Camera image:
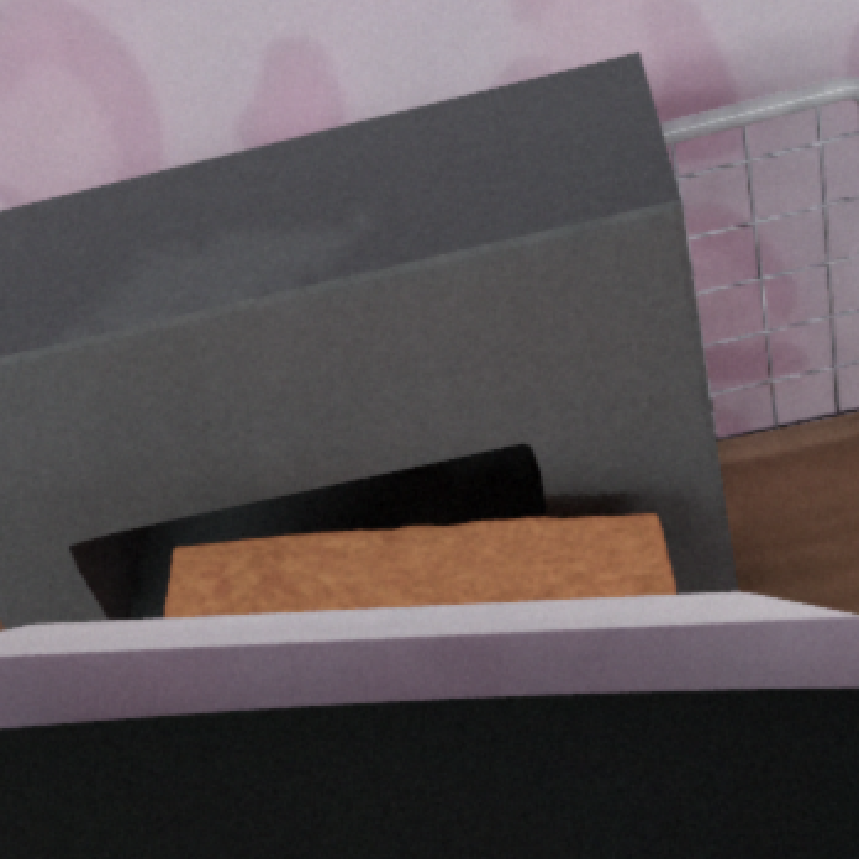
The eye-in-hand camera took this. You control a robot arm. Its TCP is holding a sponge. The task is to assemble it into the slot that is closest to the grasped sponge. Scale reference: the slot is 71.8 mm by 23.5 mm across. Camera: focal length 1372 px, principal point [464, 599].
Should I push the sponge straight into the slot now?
Not yet. Tilt the sponge's back end 4° nearer to the camera, pivoting on its leading end. Twist it 12° anticlockwise, as seen from its back end. Shift the sponge 0.0150 m to the left and 0.0082 m further from the camera. Then guide it straight in.
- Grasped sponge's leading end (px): [417, 562]
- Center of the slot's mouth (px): [315, 551]
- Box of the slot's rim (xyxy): [60, 442, 562, 645]
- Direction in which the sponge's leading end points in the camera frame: [-0.05, -0.75, 0.66]
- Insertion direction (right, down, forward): [-0.03, -0.70, 0.72]
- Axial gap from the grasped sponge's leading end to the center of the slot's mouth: 0.0104 m
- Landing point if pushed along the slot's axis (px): [417, 514]
